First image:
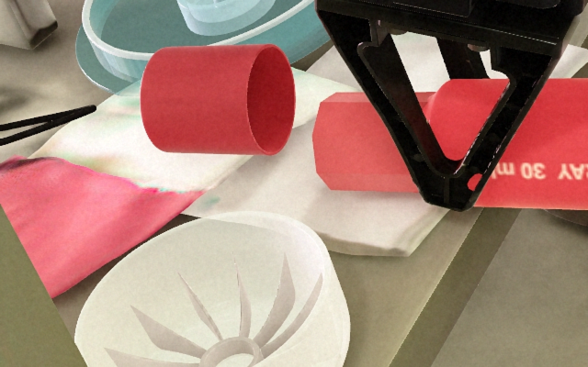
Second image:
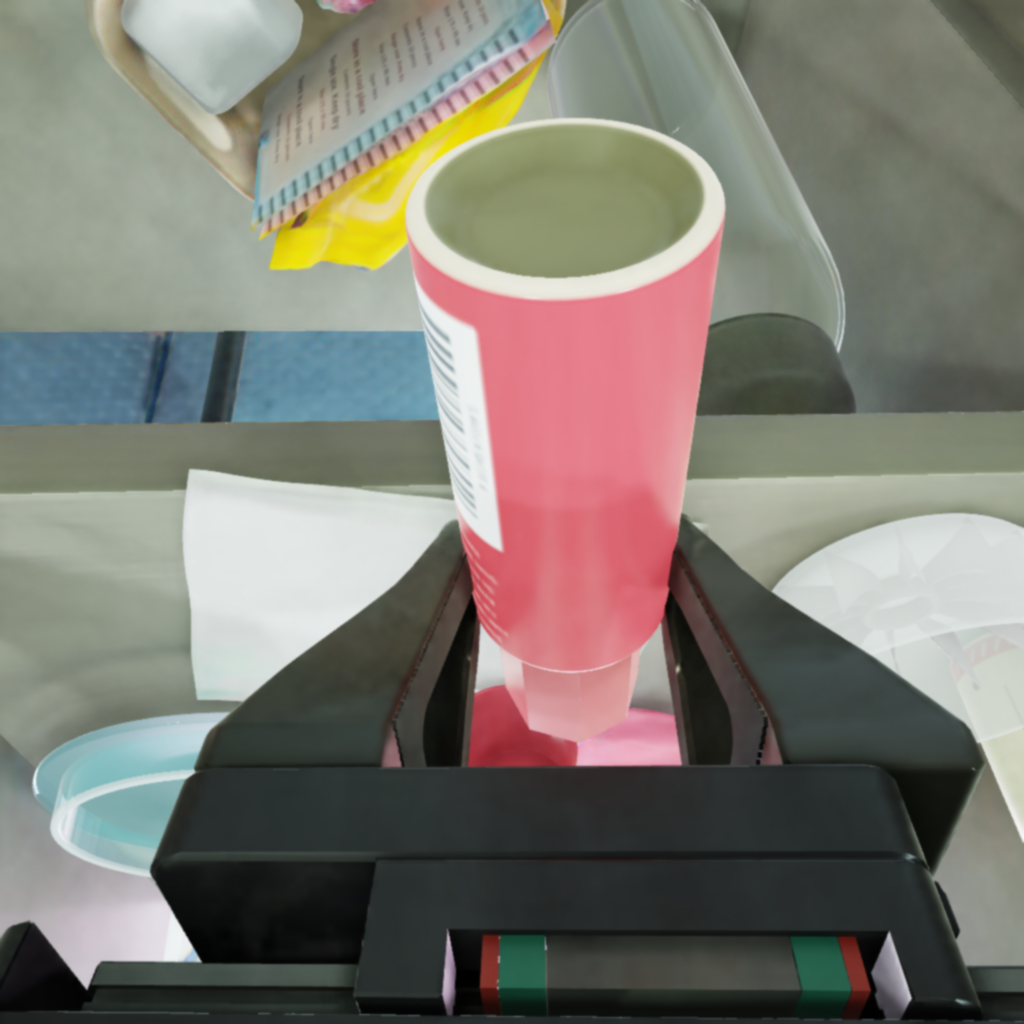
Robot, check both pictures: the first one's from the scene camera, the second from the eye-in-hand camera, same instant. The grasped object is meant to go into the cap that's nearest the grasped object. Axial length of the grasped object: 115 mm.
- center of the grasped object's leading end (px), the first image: (333, 141)
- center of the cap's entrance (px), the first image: (271, 99)
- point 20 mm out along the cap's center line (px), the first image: (331, 99)
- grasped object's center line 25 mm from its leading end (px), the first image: (413, 142)
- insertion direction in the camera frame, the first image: [-0.90, -0.02, 0.44]
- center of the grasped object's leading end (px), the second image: (571, 680)
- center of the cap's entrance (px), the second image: (506, 748)
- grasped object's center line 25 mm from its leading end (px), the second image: (570, 619)
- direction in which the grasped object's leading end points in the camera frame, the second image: [0.06, 0.62, 0.78]
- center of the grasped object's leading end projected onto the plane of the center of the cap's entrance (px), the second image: (574, 732)
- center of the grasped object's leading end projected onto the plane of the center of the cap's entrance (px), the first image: (254, 140)

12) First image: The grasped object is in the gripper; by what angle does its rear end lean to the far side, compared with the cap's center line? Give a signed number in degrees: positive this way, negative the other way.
-1

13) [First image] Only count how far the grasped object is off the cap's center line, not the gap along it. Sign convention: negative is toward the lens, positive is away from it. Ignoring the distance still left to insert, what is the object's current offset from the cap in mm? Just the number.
-11.4

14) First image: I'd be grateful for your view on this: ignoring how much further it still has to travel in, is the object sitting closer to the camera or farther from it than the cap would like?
closer

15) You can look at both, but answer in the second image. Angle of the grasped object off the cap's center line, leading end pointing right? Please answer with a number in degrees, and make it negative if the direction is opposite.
-1
